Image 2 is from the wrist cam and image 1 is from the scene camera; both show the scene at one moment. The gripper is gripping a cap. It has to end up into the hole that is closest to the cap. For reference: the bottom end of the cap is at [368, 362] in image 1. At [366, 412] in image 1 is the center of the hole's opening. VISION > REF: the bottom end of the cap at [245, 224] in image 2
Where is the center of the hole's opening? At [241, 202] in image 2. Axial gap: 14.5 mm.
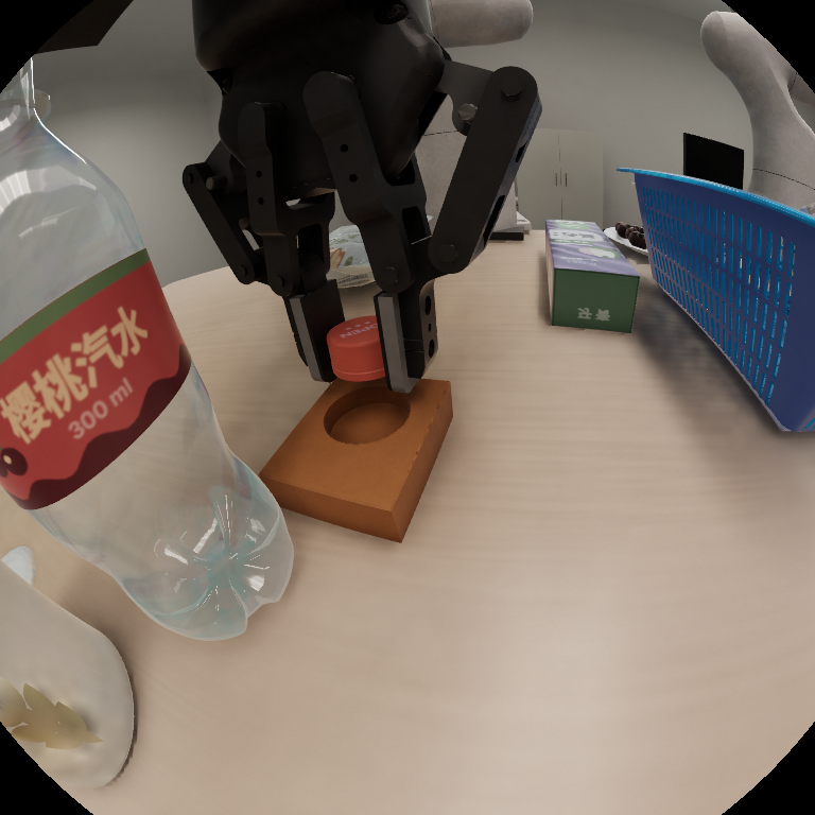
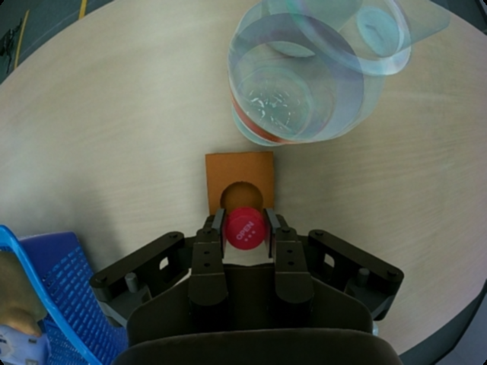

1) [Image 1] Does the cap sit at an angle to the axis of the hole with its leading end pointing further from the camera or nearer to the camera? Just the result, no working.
Nearer
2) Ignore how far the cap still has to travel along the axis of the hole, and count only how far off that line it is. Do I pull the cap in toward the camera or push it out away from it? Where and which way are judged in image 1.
Pull it in toward the camera, 12 mm.
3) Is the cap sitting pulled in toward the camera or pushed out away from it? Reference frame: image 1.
Pushed out away from the camera, 12 mm.
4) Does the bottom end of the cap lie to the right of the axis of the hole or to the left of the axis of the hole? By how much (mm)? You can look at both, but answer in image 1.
6 mm right
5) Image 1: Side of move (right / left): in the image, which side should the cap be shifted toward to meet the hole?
Left
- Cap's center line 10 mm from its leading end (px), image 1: [364, 339]
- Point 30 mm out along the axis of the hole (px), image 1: [348, 345]
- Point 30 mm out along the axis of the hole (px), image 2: [242, 214]
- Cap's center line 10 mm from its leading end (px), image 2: [245, 230]
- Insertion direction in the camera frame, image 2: [-0.02, -0.17, 0.99]
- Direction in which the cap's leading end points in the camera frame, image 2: [-0.01, -0.23, 0.97]
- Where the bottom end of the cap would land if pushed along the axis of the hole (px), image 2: [244, 218]
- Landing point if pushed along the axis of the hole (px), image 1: [375, 391]
